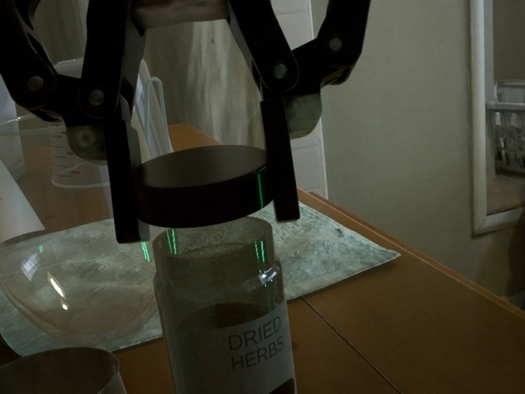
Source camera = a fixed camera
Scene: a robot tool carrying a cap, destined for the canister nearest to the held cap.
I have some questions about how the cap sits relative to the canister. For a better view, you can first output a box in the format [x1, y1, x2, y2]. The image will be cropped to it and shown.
[110, 110, 320, 320]
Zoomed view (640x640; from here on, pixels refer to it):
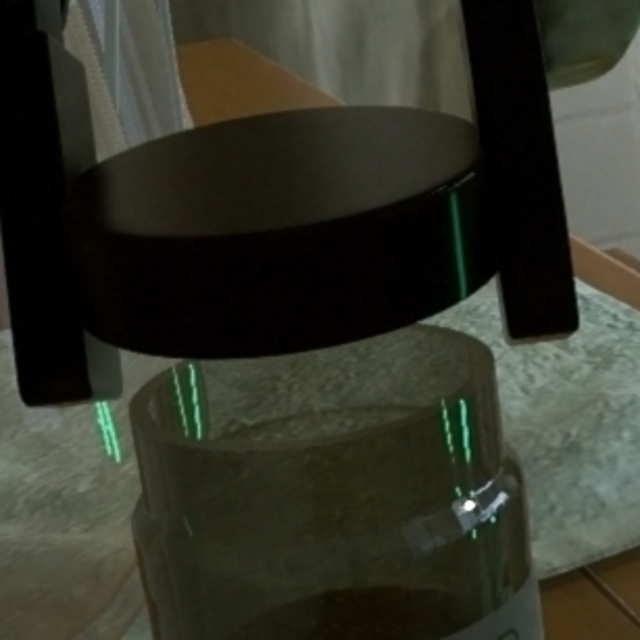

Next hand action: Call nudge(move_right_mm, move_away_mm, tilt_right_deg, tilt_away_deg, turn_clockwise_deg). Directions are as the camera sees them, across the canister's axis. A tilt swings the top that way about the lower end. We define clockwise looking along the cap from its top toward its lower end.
nudge(0.5, 0.6, 1, 3, 0)

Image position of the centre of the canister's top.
(312, 380)

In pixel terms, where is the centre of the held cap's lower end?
(292, 276)

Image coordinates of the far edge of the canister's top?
(304, 326)

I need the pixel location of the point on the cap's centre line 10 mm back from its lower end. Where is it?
(278, 184)

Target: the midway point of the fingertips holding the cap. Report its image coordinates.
(309, 384)

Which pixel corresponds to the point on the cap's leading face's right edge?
(503, 244)

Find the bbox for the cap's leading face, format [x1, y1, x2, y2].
[79, 206, 505, 361]

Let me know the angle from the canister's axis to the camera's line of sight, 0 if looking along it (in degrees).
71 degrees

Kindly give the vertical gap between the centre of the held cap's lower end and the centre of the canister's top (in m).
0.012 m

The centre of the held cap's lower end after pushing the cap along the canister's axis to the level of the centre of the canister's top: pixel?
(308, 383)
